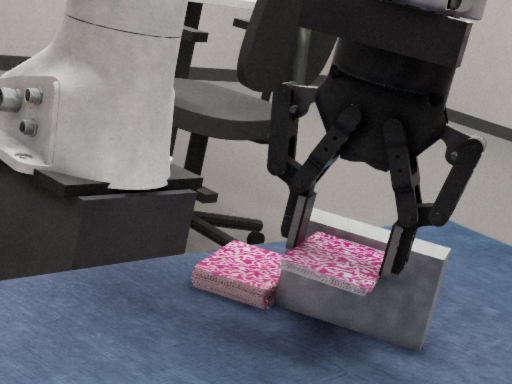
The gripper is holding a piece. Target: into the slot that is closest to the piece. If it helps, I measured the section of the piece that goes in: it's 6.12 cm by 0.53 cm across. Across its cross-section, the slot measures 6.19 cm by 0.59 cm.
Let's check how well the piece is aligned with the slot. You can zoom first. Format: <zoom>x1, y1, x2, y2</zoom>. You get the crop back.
<zoom>280, 170, 440, 330</zoom>
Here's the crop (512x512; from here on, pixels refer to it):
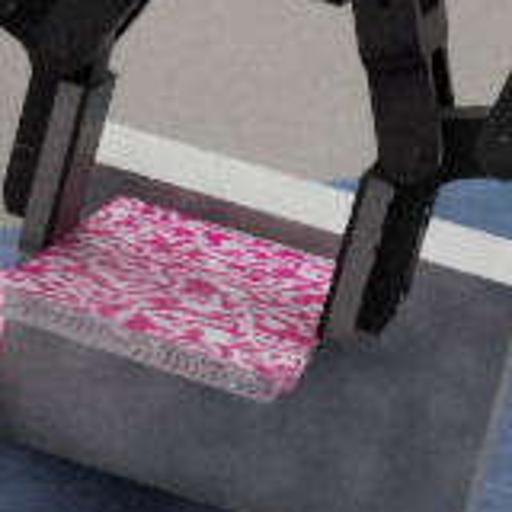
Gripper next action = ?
It's lined up and straight, so slide it straight in.
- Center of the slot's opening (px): (237, 245)
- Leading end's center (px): (238, 243)
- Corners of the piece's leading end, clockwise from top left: (120, 194), (363, 271), (357, 293), (114, 215)
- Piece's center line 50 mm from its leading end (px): (184, 298)
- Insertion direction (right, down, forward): [0.32, -0.17, 0.93]
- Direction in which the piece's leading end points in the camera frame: [0.31, -0.17, 0.93]
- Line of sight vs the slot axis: 19°
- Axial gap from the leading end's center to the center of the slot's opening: 1 mm
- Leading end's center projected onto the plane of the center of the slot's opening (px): (239, 243)
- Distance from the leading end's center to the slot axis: 1 mm
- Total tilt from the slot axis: 1°
